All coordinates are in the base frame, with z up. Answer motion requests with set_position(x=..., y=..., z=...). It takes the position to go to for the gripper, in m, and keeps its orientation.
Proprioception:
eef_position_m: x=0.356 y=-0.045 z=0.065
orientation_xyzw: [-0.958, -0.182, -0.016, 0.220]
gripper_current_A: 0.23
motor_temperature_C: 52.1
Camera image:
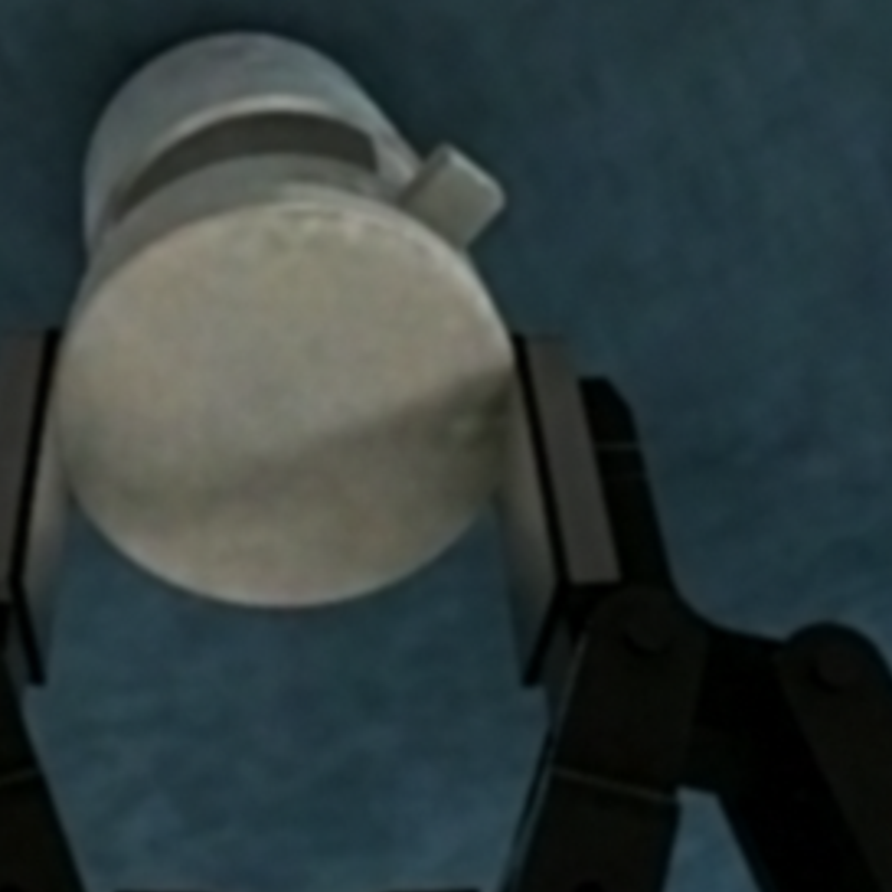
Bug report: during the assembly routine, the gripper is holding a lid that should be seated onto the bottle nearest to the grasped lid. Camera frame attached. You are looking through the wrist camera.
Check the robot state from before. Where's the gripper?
x=0.356 y=-0.045 z=0.065
